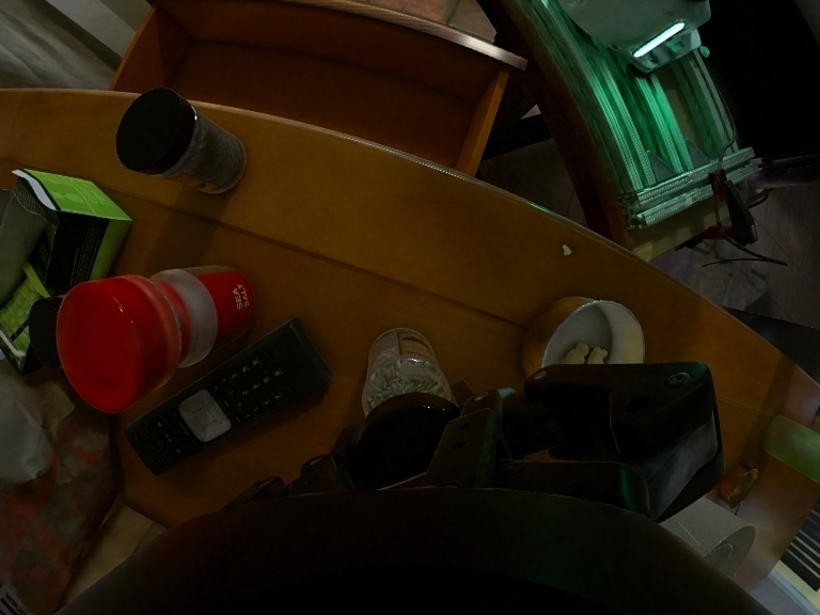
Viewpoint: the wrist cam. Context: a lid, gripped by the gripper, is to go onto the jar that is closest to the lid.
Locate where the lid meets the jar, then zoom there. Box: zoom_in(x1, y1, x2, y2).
zoom_in(300, 300, 540, 540)
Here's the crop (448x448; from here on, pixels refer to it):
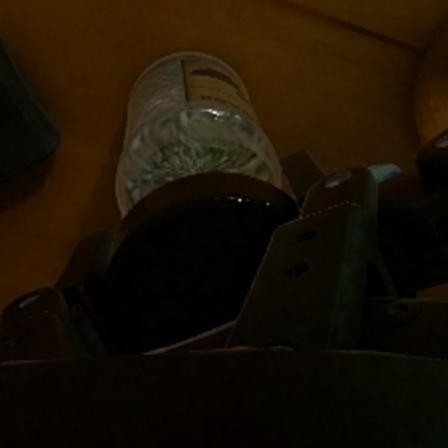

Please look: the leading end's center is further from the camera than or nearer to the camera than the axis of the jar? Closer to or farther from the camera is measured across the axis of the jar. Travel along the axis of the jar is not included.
further

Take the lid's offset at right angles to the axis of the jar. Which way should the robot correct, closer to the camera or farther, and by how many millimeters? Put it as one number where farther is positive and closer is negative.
-2 mm

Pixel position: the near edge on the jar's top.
(188, 110)

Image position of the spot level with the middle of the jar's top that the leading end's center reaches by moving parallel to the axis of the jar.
(203, 195)

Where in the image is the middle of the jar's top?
(199, 189)

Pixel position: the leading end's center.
(215, 268)

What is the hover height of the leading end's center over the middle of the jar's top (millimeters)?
38 mm

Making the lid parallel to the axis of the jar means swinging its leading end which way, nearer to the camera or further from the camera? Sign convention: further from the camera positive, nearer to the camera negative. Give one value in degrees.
-1

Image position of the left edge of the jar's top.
(116, 200)

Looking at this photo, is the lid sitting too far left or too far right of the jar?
It's sitting too far right.

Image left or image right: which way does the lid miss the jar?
Image right

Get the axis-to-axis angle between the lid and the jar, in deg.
1 deg
